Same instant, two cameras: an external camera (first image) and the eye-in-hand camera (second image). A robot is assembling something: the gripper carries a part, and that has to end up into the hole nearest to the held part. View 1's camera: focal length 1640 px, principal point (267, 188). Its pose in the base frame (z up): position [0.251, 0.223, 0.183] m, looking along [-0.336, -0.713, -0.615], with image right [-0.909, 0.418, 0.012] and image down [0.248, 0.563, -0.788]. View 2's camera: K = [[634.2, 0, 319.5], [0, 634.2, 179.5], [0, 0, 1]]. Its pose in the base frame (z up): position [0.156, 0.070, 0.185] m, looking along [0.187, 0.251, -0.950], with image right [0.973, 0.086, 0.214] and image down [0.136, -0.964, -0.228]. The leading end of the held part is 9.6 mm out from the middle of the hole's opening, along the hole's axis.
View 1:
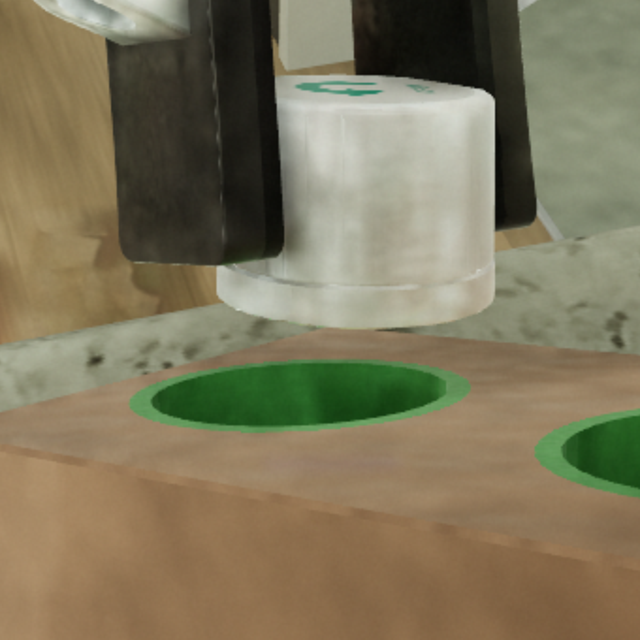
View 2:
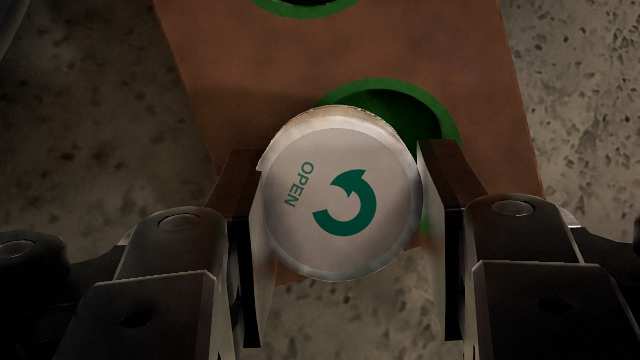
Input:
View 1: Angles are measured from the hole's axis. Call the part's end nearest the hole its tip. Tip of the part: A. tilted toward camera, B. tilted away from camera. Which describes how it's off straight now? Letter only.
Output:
B
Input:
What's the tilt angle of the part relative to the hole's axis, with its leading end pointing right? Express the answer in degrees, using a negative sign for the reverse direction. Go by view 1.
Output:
-4
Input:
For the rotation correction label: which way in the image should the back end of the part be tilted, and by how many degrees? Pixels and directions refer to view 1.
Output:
Left, 4°
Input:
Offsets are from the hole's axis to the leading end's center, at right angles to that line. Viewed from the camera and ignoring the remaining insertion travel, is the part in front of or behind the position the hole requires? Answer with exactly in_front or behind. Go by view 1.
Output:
behind
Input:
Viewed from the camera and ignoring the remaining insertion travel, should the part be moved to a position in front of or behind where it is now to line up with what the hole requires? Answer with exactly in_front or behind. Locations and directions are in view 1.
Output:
in_front
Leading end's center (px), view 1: (354, 293)
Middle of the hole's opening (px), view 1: (299, 391)
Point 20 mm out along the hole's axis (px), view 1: (291, 208)
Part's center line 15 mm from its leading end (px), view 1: (358, 160)
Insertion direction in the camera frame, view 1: [0.05, 1.00, 0.09]
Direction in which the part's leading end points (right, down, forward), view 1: [-0.02, 0.98, 0.18]
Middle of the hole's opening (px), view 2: (377, 159)
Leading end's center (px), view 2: (336, 177)
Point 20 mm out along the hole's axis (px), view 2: (382, 186)
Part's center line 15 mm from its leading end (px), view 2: (335, 191)
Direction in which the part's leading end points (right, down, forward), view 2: [0.04, -0.17, 0.98]
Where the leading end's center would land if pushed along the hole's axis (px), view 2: (337, 165)
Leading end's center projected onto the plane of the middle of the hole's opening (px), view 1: (358, 378)
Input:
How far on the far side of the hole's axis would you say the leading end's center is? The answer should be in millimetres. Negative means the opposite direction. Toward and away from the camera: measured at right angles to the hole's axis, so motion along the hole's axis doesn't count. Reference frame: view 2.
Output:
1
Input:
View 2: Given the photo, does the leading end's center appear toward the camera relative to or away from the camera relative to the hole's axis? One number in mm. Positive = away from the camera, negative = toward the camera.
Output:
1
